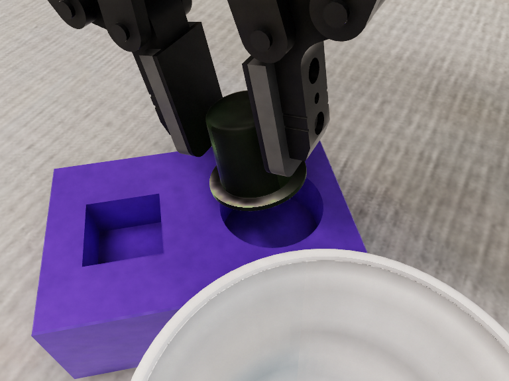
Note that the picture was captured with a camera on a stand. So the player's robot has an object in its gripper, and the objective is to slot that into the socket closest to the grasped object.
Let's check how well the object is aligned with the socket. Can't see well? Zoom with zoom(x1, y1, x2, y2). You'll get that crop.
zoom(110, 70, 340, 300)
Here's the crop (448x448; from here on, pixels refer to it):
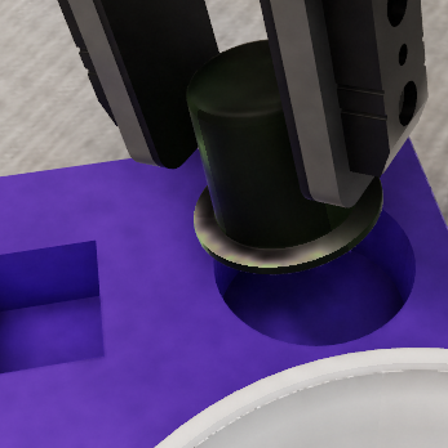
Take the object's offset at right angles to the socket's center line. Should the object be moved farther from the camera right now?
No
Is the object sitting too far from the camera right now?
Yes
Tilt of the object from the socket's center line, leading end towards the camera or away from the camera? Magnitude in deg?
7.6 deg towards
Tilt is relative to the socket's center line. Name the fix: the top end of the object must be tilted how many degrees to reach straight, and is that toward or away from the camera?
7.6 degrees toward the camera
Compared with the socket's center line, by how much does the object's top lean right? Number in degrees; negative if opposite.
-10.1
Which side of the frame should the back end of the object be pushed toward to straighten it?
Right
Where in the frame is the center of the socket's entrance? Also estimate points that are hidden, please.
(314, 260)
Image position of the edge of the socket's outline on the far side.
(314, 187)
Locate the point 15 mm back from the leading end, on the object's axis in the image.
(272, 141)
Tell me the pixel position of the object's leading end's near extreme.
(284, 275)
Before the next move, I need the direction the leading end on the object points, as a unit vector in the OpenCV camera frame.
[0.18, 0.73, 0.66]
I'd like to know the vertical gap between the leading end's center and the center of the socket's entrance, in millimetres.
8.2
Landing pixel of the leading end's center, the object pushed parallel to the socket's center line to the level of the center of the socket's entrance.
(288, 237)
